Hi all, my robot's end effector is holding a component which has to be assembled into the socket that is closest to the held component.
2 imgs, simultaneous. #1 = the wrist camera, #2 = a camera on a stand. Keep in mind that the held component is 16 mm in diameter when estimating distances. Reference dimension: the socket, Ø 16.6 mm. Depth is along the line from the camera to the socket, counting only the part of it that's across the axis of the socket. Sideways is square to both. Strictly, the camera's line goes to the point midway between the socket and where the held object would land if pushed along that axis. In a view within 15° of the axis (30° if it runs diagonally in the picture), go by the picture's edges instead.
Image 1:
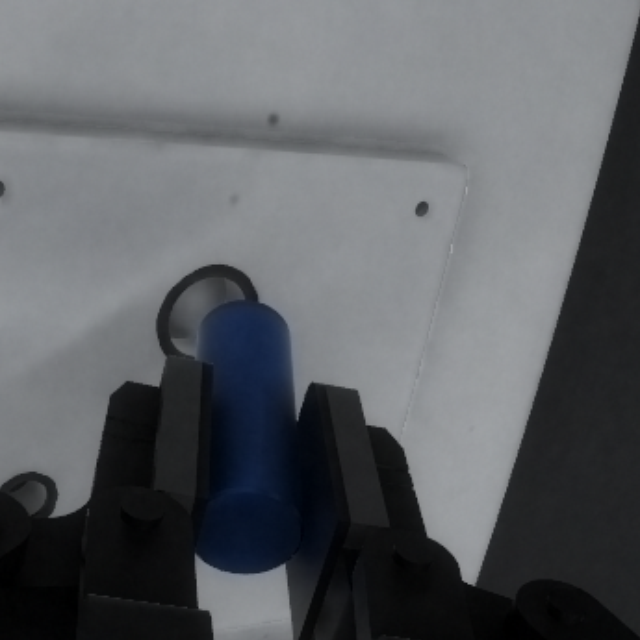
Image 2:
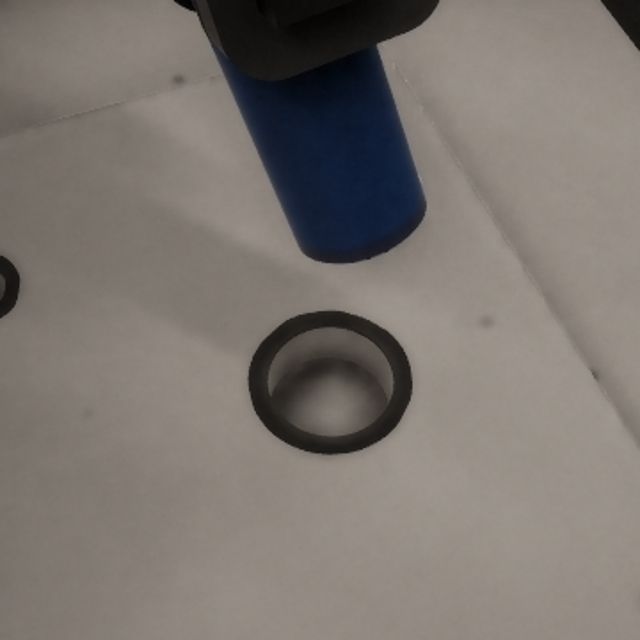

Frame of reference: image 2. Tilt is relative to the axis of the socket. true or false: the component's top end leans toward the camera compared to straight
false
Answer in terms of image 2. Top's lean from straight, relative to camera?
19° away from the camera.
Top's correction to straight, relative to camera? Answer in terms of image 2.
19° toward the camera.
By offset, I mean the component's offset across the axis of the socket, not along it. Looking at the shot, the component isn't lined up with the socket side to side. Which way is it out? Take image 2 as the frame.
Right
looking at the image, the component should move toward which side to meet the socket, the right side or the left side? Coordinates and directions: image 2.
the left side
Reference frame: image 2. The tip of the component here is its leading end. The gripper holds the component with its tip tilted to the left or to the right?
The tip is tilted to the right.
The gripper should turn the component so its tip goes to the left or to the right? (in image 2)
So the tip goes to the left.
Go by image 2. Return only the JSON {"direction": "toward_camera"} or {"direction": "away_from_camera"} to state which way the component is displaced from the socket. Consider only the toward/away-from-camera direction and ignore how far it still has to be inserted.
{"direction": "away_from_camera"}
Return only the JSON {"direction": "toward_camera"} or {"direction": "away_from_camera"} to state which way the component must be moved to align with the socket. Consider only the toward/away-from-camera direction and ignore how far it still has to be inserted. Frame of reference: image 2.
{"direction": "toward_camera"}
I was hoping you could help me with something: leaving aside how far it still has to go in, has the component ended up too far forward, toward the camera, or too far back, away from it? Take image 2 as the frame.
back
